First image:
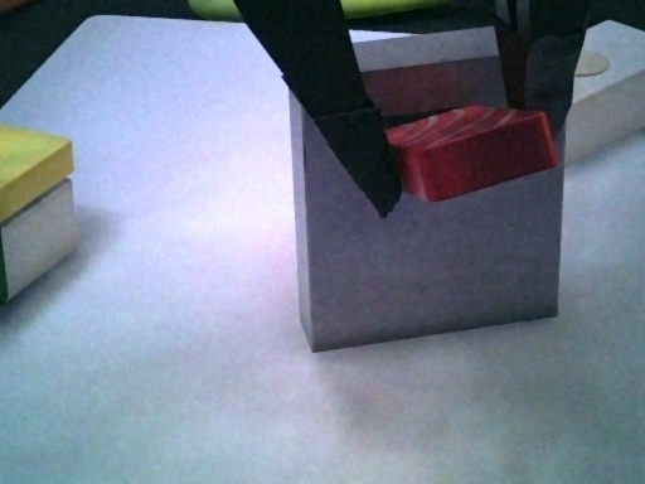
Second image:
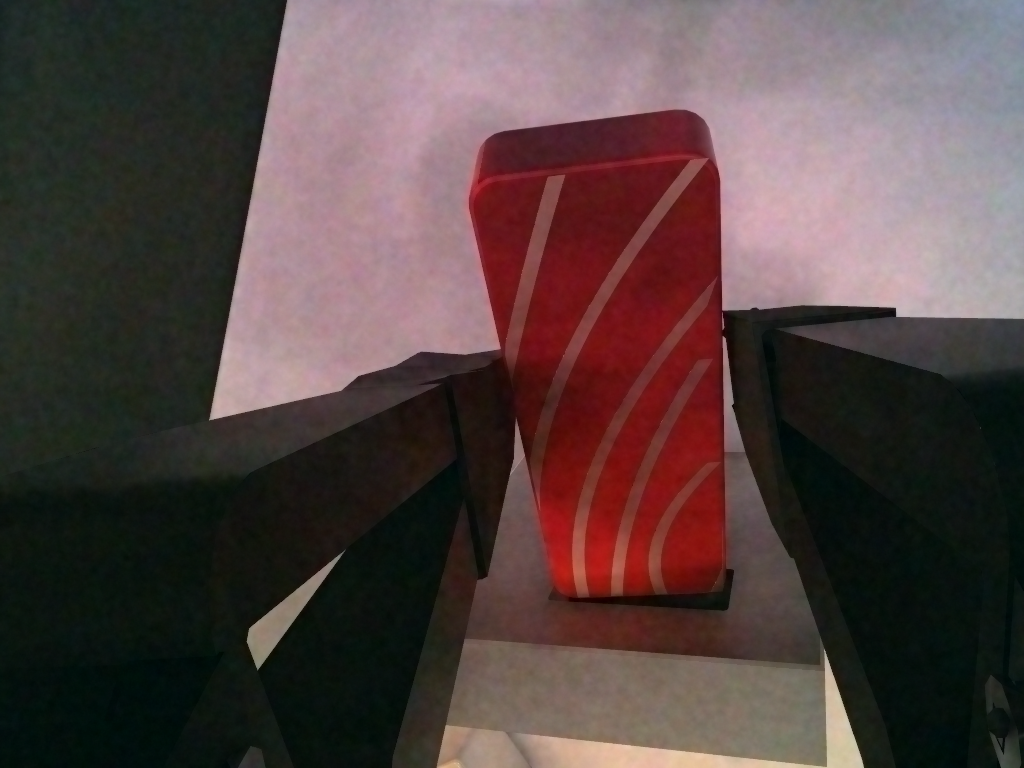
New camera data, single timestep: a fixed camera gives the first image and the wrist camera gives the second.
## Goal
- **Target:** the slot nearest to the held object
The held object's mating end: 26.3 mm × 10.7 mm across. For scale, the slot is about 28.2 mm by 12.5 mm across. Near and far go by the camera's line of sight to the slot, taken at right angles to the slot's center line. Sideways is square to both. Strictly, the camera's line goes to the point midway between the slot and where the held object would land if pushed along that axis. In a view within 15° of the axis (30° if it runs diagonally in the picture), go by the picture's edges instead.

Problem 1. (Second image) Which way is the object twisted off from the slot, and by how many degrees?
Counterclockwise, 10°

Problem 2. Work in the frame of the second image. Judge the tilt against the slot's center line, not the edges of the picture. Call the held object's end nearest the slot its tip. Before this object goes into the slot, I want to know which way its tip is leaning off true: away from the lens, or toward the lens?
Away from the lens

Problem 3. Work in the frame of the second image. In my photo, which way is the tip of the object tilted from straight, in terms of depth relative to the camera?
Away from the camera

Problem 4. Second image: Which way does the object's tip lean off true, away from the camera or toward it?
Away
